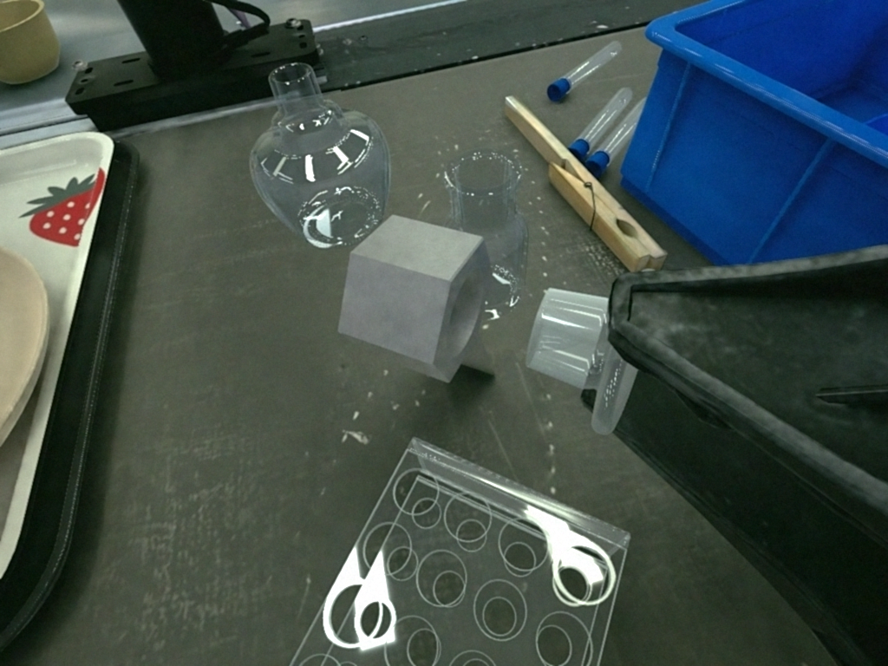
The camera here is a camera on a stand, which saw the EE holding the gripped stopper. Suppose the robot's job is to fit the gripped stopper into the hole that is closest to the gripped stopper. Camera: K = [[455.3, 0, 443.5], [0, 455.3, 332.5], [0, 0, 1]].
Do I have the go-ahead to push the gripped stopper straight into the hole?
Not yet. Shift the gripped stopper 2.1 mm toward the bottom of the picture and 18.7 mm further from the camera. Then push it straight in.
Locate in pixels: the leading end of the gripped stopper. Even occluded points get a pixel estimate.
(538, 327)
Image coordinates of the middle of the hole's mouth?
(466, 313)
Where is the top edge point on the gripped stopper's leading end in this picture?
(550, 287)
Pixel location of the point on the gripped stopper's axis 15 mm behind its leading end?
(601, 345)
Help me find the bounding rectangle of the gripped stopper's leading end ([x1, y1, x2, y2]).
[525, 287, 551, 366]
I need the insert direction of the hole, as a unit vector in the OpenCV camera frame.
[-0.90, -0.30, 0.31]
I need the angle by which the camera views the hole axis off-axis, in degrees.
74°
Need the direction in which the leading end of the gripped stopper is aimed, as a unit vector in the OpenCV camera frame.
[-0.91, -0.28, 0.32]
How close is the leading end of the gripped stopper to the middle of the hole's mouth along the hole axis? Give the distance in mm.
24.1 mm
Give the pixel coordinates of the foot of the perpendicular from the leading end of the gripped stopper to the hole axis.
(544, 337)
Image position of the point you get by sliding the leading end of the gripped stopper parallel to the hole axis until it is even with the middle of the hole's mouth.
(449, 300)
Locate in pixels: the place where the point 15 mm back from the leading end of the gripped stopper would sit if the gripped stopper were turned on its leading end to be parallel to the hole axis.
(600, 346)
